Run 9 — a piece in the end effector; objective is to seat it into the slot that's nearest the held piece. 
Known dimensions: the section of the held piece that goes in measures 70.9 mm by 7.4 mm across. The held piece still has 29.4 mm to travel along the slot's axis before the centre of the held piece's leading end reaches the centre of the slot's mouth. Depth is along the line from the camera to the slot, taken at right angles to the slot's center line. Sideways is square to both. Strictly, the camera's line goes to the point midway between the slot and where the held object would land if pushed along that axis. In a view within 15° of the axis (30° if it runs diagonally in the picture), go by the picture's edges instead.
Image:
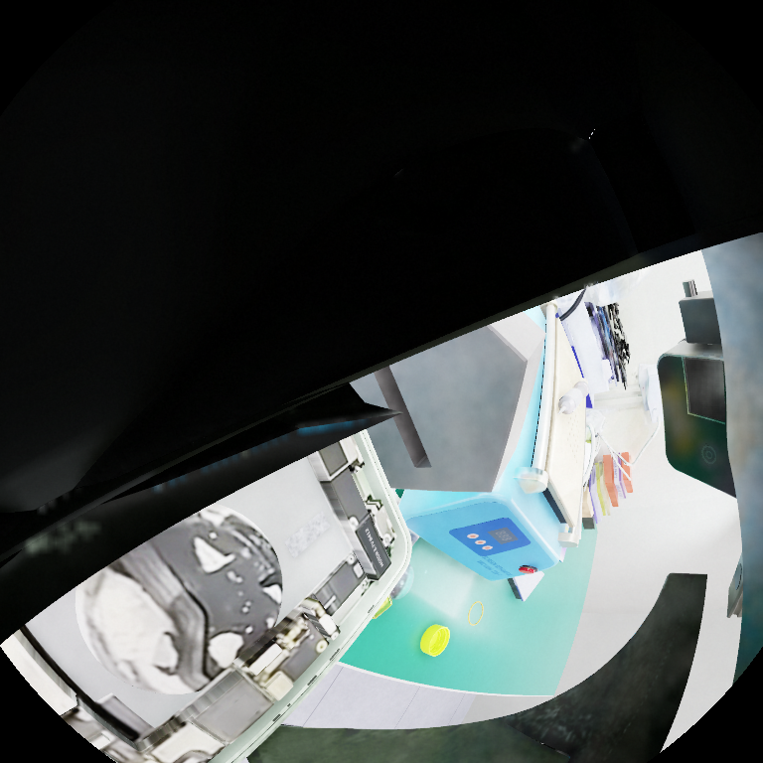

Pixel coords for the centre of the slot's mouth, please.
[390, 392]
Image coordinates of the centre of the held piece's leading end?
[377, 476]
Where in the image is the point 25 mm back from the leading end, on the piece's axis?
[334, 517]
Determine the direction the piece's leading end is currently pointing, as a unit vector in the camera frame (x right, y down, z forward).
[0.50, -0.28, 0.82]
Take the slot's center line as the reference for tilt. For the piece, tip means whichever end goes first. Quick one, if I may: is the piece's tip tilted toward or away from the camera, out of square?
Away
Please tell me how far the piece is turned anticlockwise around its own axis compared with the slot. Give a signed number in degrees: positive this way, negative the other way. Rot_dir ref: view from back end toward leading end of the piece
0
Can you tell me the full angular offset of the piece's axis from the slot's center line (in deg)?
11
